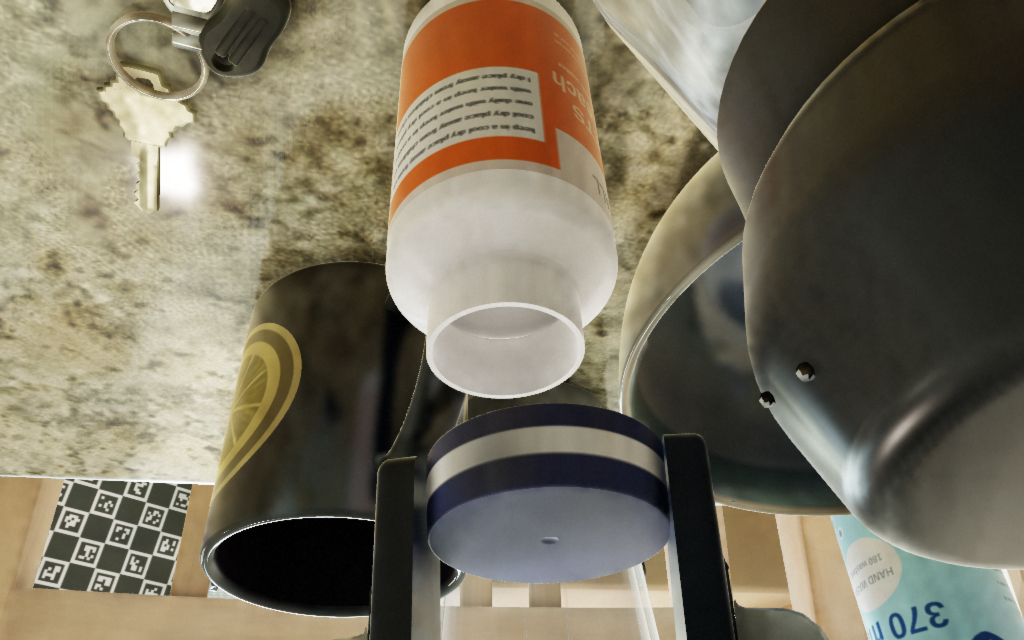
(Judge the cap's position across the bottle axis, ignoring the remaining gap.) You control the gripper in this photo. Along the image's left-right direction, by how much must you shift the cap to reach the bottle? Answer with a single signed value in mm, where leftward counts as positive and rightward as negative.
+6.1 mm

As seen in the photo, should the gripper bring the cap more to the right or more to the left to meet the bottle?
It should bring it more to the left.

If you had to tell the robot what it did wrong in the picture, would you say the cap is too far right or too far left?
I'd say it's too far right.

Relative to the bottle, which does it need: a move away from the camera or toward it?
away

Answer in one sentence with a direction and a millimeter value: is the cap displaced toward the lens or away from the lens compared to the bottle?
It is displaced 7.3 mm toward the lens.
